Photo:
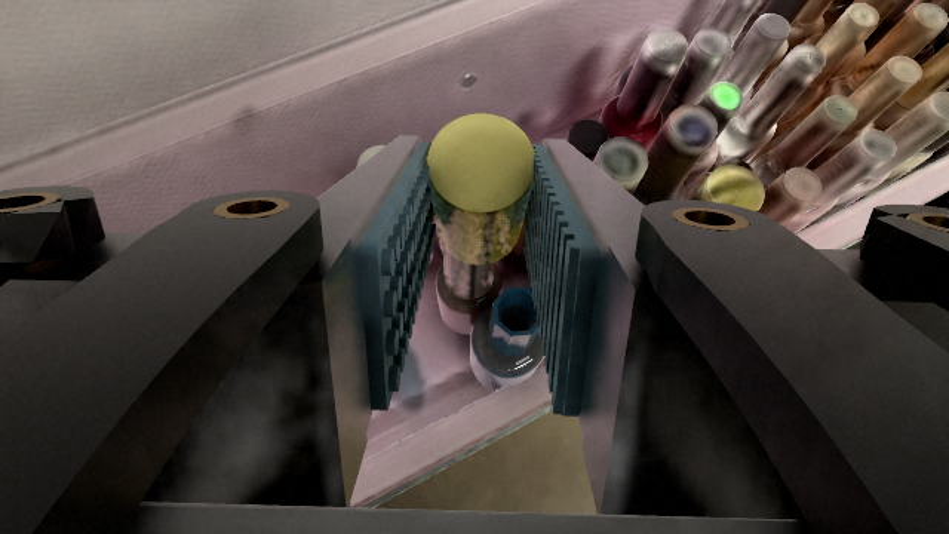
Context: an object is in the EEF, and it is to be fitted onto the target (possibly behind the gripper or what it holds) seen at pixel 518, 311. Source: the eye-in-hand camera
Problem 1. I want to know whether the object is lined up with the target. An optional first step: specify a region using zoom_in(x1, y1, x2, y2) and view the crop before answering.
zoom_in(330, 130, 610, 410)
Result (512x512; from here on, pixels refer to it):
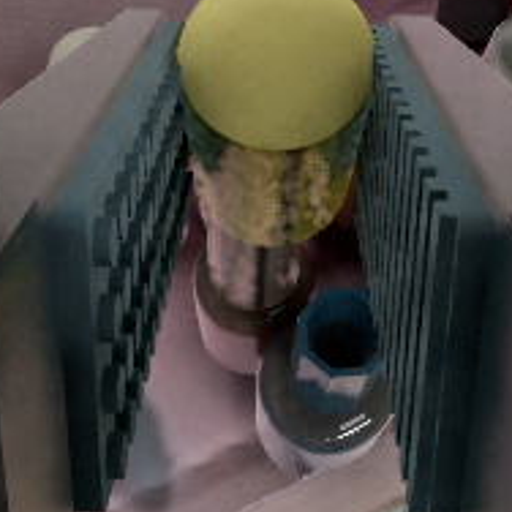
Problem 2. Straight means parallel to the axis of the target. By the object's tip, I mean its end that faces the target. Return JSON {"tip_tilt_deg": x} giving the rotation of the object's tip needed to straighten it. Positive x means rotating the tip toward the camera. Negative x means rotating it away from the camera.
{"tip_tilt_deg": 5.5}
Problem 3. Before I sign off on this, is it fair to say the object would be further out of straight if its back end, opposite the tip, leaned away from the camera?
No
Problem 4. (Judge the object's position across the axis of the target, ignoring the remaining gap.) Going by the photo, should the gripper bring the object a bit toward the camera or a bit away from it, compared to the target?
A bit toward the camera, 9.5 mm.
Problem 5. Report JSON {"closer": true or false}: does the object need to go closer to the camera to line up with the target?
{"closer": true}
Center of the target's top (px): (344, 331)
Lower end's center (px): (271, 173)
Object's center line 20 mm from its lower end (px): (274, 114)
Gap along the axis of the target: 36.0 mm
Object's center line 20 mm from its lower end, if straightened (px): (275, 100)
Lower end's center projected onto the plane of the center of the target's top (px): (267, 263)
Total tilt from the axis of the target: 5.5 degrees
